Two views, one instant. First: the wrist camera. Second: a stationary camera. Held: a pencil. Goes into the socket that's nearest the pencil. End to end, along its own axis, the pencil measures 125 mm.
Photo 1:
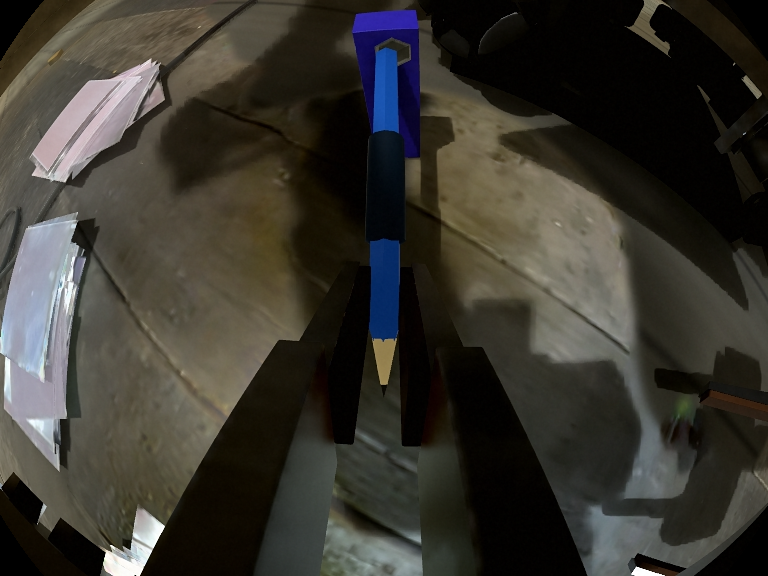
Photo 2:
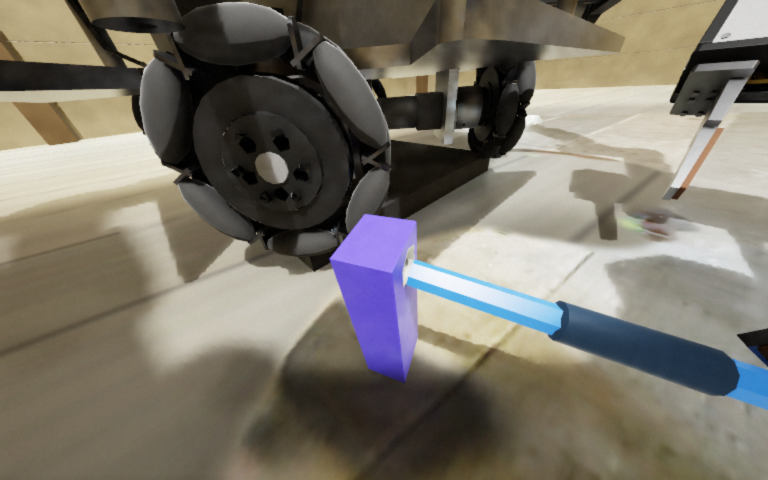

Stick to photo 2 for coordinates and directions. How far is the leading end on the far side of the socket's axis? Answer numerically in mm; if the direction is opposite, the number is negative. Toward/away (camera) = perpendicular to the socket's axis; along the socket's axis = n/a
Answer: -1

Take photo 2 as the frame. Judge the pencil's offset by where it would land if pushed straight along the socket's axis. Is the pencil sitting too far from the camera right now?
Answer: No

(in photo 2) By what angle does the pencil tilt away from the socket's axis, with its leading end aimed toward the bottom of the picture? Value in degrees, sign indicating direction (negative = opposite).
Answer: -6.0

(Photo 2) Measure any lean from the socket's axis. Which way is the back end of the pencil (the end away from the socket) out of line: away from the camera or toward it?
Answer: Away from the camera

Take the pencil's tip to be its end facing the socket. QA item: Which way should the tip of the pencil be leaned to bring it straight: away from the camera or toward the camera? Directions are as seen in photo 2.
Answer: The tip should be leaned 6.3° away from the camera.

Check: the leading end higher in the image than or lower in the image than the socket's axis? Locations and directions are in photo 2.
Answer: lower
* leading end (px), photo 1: [386, 55]
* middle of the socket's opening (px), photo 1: [393, 53]
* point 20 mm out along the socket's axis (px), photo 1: [393, 78]
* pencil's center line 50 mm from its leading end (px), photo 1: [386, 152]
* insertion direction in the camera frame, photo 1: [0.02, -0.96, 0.28]
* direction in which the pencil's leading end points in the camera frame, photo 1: [0.01, -0.99, 0.13]
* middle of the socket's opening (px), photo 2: [408, 265]
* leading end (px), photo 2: [410, 272]
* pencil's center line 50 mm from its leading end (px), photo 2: [575, 326]
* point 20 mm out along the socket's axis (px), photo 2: [468, 277]
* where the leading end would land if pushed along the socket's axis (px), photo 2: [406, 271]
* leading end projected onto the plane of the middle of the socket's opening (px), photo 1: [386, 54]

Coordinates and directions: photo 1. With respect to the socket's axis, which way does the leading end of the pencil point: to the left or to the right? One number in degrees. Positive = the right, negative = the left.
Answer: -0.4

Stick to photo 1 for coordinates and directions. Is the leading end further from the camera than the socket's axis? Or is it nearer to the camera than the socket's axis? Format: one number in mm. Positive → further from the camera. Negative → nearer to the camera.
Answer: 1

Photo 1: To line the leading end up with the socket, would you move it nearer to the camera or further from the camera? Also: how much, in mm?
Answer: nearer, 1 mm
